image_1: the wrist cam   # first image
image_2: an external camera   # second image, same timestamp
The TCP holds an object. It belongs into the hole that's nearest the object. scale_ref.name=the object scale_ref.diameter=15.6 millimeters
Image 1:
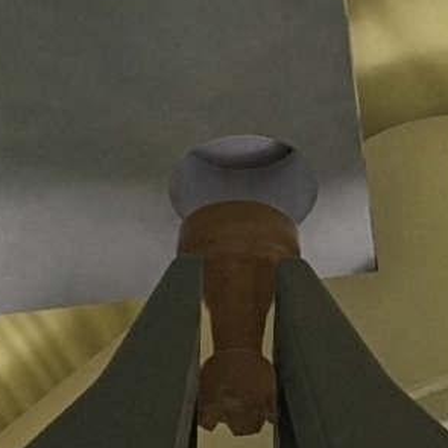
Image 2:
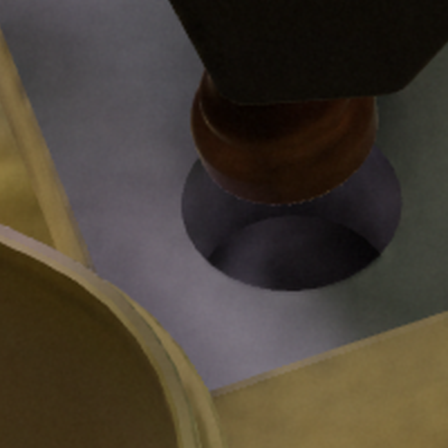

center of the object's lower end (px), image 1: [238, 234]
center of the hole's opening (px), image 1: [243, 191]
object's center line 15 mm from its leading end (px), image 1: [237, 340]
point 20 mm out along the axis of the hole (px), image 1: [246, 309]
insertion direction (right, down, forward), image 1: [-0.02, -0.60, 0.80]
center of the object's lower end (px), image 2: [288, 133]
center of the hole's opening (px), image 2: [291, 200]
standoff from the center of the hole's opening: 8 mm
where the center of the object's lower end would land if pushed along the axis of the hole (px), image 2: [290, 193]
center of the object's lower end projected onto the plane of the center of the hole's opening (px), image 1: [237, 190]
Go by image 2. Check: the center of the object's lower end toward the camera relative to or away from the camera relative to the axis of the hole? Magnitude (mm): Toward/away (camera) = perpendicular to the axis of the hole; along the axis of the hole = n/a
away, 1 mm
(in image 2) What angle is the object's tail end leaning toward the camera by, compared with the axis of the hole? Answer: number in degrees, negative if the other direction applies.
0.7
